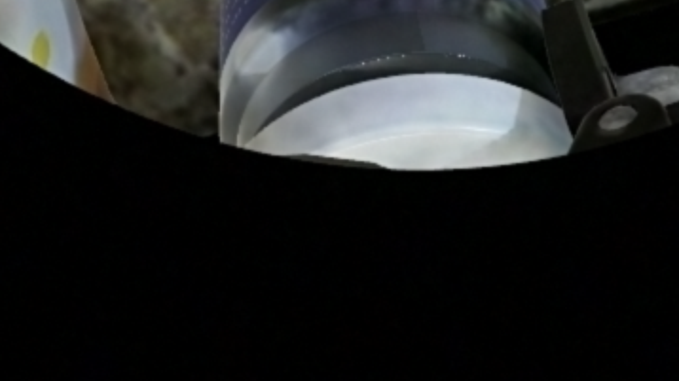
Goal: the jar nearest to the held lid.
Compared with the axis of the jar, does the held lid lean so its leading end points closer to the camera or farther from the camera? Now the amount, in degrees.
Closer, 4°
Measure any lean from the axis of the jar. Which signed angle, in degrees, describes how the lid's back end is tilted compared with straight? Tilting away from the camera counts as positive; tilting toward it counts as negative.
+4°
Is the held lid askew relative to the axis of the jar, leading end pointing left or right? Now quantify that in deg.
Right, 1°
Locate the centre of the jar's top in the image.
[409, 194]
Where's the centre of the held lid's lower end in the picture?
[412, 222]
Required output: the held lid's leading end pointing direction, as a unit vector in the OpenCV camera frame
[-0.11, -0.73, 0.67]
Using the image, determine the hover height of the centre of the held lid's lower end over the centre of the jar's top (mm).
6 mm
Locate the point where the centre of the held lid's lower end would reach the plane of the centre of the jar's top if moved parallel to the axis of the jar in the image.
[407, 197]
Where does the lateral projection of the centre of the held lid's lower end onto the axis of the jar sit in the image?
[413, 219]
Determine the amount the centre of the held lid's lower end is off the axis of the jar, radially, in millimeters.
1 mm
